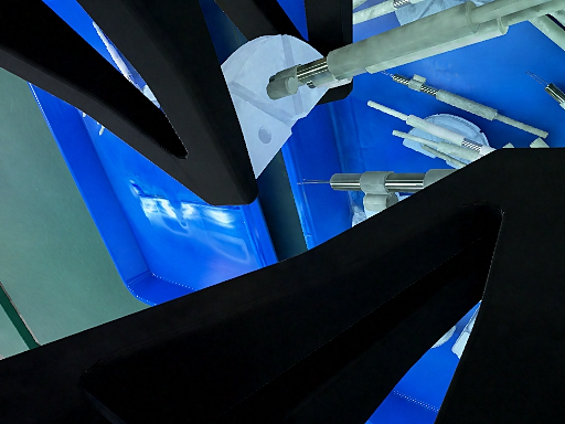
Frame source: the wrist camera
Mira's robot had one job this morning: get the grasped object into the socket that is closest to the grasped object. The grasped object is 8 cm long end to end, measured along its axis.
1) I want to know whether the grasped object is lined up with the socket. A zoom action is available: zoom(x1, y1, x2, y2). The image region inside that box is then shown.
zoom(210, 80, 420, 290)
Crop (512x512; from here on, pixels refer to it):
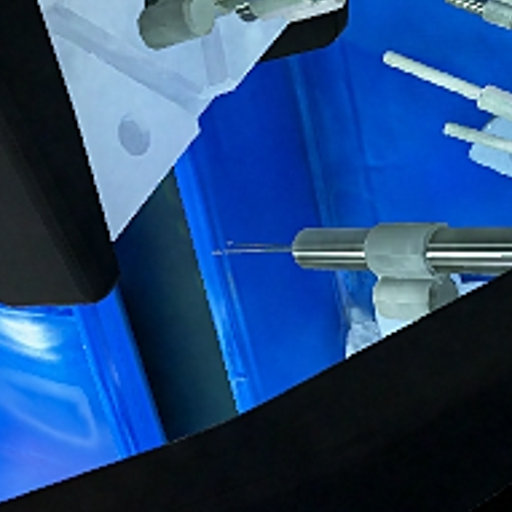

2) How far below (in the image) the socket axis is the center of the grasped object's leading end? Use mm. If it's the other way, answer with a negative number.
10.9

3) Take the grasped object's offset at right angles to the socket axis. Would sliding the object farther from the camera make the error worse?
Yes

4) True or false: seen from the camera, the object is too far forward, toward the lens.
False

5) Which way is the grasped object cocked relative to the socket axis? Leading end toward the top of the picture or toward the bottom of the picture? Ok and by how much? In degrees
3.9° up

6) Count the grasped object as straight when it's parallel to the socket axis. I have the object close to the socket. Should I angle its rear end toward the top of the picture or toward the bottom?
Top

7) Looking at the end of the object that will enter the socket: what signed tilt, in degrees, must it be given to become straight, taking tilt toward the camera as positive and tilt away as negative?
6.8°
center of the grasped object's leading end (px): (220, 247)
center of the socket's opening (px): (132, 134)
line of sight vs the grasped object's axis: 40.1°
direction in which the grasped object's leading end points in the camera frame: [-0.61, -0.06, 0.79]

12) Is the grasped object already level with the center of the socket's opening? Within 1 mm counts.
yes
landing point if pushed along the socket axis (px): (219, 248)
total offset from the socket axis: 13.8 mm
